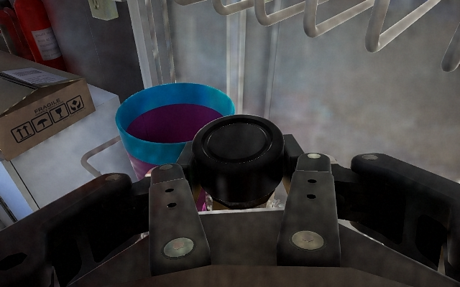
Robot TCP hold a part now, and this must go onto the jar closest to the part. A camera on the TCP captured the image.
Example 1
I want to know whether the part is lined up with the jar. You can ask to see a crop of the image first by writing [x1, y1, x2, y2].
[160, 100, 290, 230]
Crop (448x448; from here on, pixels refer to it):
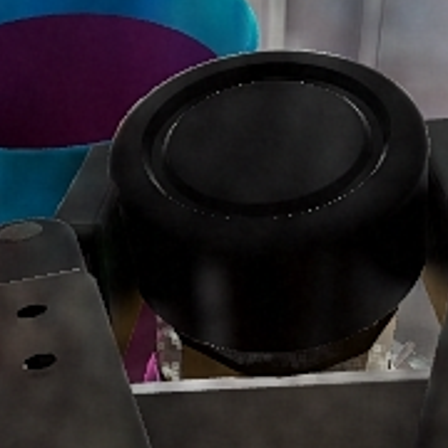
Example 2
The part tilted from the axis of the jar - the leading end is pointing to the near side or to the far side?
far side
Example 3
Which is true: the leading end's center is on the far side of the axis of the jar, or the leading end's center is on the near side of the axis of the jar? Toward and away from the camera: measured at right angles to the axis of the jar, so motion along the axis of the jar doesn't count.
near side
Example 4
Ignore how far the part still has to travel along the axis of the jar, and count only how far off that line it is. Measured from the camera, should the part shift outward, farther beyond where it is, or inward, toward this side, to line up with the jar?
Outward
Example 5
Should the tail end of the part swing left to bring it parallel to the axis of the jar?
no
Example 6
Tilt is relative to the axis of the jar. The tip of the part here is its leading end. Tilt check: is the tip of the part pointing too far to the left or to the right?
right
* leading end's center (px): (278, 238)
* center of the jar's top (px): (275, 280)
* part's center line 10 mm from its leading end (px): (272, 188)
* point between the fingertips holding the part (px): (274, 190)
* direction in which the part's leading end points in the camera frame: [0.11, 0.77, 0.63]
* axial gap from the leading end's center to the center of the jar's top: 11 mm
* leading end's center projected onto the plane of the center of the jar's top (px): (275, 290)
